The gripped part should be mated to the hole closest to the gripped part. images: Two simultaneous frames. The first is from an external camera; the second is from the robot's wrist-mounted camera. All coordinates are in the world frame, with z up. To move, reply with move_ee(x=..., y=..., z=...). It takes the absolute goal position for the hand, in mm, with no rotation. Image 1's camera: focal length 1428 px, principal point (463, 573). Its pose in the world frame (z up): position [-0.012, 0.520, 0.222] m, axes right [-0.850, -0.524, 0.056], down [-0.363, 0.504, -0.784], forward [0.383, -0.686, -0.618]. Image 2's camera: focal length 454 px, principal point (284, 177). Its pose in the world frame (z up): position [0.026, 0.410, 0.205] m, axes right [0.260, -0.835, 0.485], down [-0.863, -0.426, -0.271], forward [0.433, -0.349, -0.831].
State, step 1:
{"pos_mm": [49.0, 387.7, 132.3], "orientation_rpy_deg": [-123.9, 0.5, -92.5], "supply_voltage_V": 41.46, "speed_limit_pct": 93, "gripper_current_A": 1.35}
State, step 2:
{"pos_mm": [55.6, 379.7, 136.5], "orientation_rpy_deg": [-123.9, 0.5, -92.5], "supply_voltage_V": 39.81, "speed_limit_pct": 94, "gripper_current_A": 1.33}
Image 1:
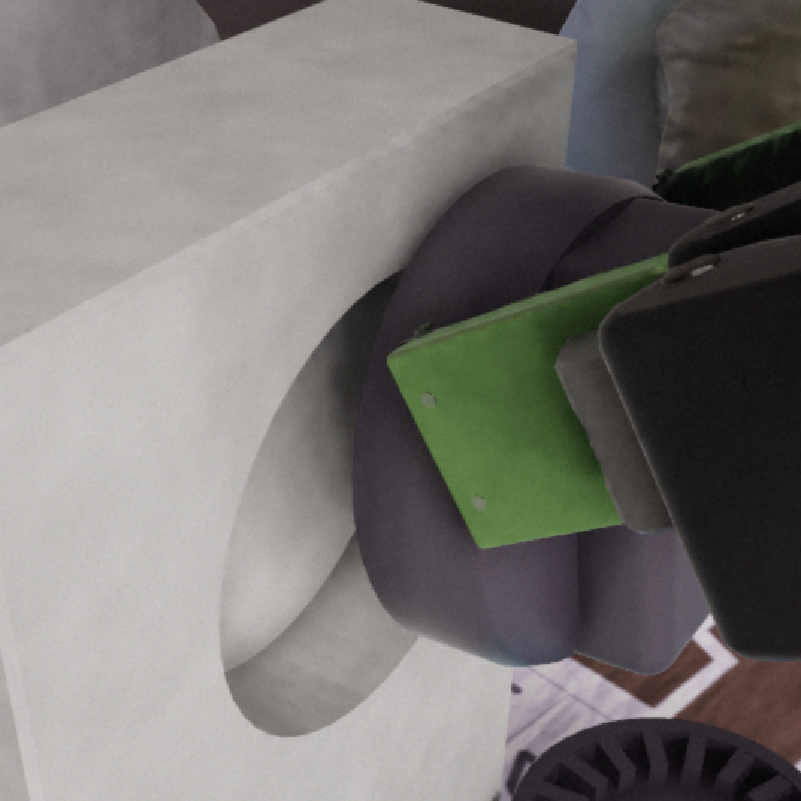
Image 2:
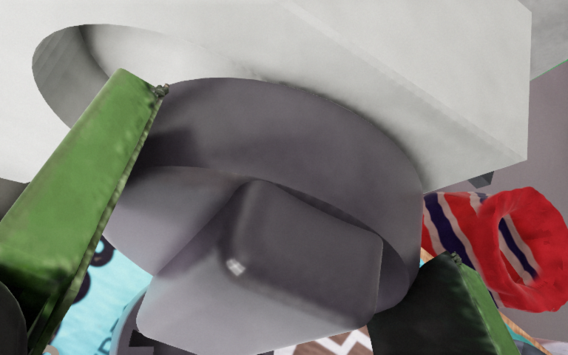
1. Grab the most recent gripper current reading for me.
1.33 A
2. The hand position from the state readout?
[55.6, 379.7, 136.5]
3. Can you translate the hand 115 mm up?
move_ee(x=55.6, y=379.7, z=251.5)
